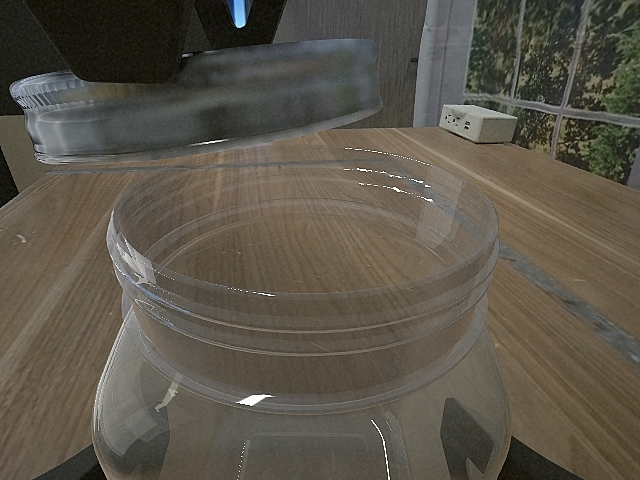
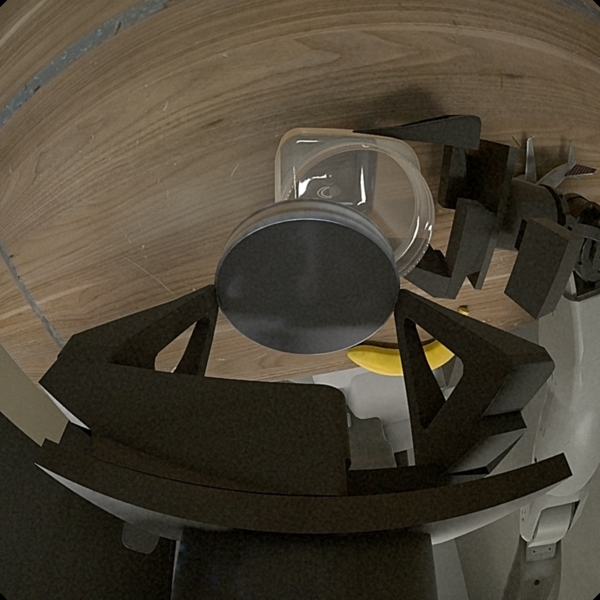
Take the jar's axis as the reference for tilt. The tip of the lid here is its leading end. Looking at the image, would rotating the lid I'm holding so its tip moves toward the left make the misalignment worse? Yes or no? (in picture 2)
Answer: No
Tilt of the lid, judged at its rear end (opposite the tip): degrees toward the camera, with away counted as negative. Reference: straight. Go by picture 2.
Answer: -6°
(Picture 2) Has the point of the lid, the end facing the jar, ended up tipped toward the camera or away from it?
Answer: Toward the camera
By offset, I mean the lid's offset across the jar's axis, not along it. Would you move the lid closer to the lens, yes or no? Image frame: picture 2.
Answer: Yes
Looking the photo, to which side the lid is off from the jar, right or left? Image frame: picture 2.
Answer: Left
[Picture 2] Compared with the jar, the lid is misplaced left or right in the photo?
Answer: Left
